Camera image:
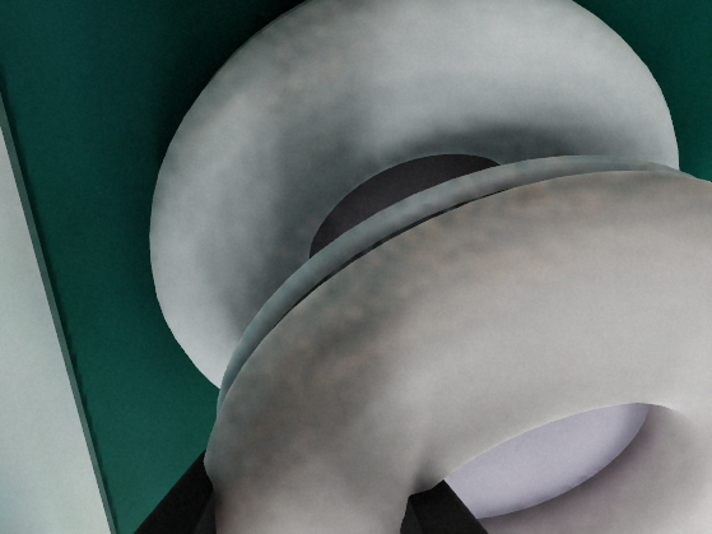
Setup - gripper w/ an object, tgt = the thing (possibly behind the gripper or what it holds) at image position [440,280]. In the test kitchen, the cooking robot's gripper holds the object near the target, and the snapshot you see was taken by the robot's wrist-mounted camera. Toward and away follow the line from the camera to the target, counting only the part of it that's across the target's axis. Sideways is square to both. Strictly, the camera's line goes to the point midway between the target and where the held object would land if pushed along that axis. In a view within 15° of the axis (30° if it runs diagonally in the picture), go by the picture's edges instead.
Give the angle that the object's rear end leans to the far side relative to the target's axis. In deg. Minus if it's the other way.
0
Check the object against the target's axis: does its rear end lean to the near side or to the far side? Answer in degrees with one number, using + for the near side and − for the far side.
0
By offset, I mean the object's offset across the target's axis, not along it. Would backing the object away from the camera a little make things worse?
Yes
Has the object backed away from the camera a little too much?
Yes
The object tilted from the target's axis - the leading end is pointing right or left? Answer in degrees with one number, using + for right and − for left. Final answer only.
1
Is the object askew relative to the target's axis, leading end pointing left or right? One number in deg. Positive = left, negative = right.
-1
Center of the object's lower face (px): (491, 384)
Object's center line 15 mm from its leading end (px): (529, 463)
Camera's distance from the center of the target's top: 13.6 cm
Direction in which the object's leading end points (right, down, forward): [-0.19, -0.62, 0.77]
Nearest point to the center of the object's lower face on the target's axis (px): (478, 357)
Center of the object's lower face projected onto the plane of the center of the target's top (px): (452, 306)
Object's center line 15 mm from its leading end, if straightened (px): (530, 462)
